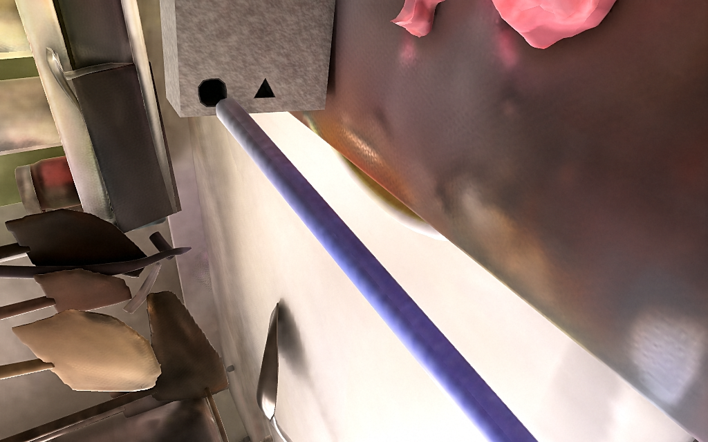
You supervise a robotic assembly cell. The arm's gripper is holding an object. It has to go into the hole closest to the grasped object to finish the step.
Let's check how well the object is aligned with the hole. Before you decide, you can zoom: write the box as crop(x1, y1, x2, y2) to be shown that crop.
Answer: crop(180, 20, 290, 130)
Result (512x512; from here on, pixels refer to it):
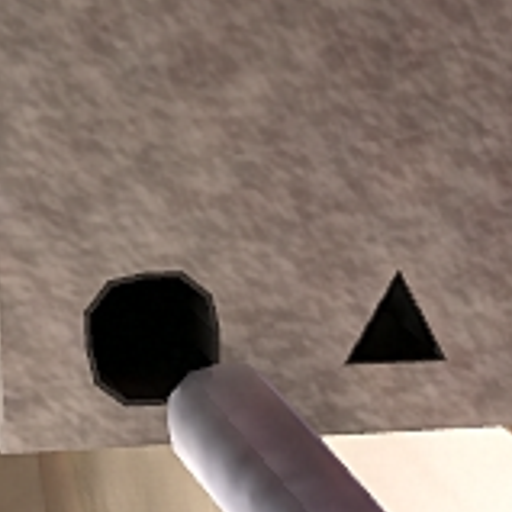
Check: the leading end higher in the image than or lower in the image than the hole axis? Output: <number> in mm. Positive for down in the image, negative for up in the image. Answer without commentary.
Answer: 1.4
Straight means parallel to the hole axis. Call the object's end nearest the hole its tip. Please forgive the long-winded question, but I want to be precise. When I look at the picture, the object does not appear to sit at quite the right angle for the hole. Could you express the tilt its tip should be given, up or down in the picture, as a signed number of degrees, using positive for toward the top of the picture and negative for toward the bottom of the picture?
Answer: -9.4°
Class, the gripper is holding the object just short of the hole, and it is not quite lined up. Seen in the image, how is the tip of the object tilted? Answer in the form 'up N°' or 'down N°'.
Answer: up 9.4°
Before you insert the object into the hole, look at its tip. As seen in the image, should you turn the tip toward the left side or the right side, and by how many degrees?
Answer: The right side, 4.0 degrees
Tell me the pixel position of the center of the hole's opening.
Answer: [153, 339]
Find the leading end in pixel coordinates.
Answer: [212, 404]
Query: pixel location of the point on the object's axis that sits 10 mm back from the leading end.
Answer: [275, 478]
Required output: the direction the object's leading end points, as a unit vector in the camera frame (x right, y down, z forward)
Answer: [-0.55, -0.60, 0.59]
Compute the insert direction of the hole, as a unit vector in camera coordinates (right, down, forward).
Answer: [-0.49, -0.49, 0.72]
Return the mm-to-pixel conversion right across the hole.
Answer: 14.9
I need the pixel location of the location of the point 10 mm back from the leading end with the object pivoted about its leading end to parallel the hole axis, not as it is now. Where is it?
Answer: [262, 456]
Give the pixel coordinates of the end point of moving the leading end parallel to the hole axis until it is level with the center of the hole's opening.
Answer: [169, 358]
